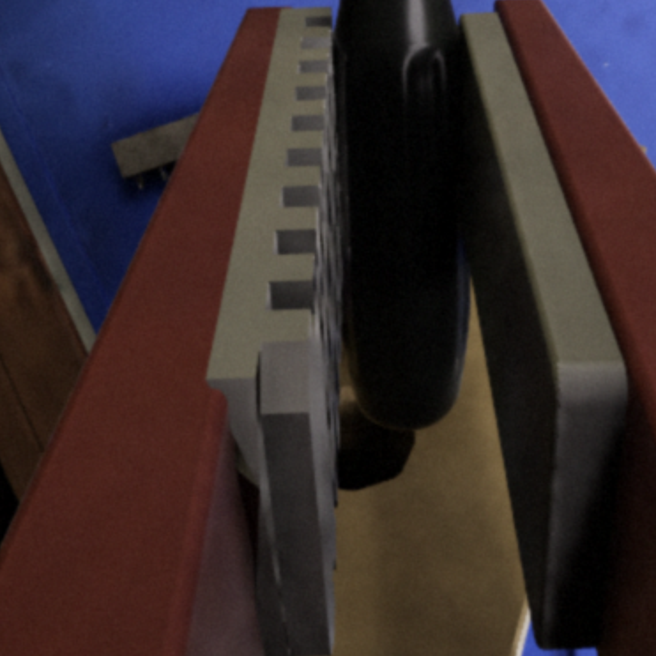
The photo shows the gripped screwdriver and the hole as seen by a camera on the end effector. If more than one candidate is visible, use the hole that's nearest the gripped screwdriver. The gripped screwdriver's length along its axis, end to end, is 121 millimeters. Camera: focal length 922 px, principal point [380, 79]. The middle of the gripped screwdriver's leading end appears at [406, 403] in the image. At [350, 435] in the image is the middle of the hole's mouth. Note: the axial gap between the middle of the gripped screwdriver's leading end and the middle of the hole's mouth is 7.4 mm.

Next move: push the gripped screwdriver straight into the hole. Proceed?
No. Tilt the gripped screwdriver's back end 6.5° right and 3.4° toward the camera, pivoting on its leading end. Shift the gripped screwdriver 0.5 cm left and 0.2 cm away from the camera. Then guide it straight in.
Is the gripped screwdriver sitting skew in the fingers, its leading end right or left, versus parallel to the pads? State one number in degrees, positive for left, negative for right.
0.1
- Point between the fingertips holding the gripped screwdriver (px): [397, 111]
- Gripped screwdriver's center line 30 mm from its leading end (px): [398, 110]
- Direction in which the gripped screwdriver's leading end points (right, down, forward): [0.03, 0.92, 0.39]
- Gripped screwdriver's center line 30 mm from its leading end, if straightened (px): [440, 123]
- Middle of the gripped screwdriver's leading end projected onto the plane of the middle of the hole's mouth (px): [399, 459]
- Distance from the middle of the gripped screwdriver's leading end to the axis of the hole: 0.6 cm
